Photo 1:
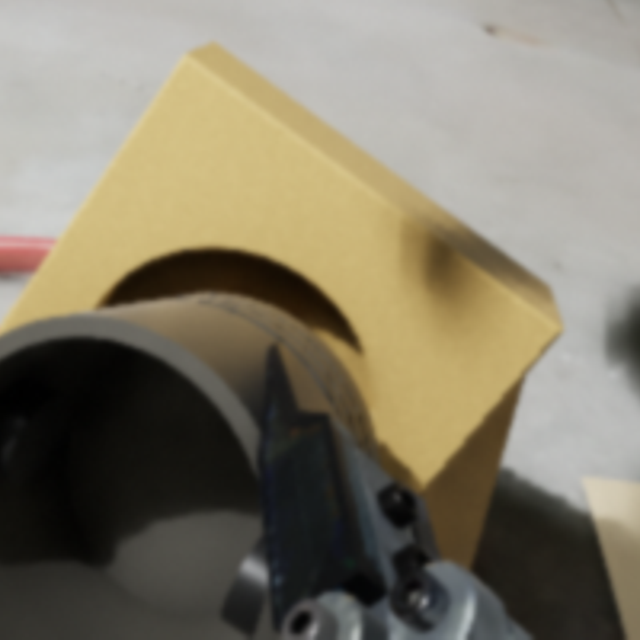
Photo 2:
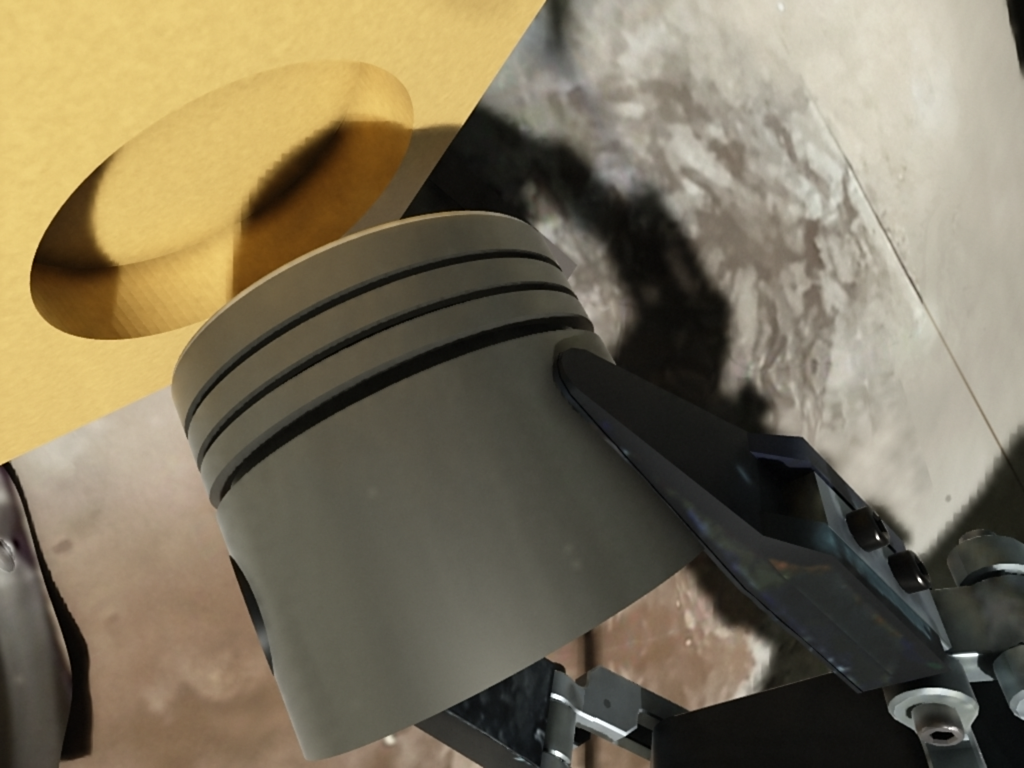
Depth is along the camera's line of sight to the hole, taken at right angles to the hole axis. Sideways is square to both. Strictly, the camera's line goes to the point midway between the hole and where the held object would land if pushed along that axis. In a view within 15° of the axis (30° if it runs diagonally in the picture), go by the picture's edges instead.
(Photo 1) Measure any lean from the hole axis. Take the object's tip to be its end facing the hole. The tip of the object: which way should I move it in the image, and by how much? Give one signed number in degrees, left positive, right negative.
15.2°
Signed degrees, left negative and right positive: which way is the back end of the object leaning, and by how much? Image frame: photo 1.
-15.2°
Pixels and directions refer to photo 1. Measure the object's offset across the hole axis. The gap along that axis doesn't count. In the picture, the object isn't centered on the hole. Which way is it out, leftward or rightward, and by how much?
Rightward, 5.0 mm
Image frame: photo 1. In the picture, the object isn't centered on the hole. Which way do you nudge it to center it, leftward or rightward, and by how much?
Leftward, 5.0 mm
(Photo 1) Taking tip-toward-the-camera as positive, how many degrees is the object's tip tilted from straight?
-7.5 degrees
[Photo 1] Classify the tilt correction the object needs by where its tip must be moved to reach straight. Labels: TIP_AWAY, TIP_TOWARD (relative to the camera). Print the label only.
TIP_TOWARD
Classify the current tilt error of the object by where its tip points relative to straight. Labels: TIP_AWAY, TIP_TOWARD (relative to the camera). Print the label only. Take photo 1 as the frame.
TIP_AWAY
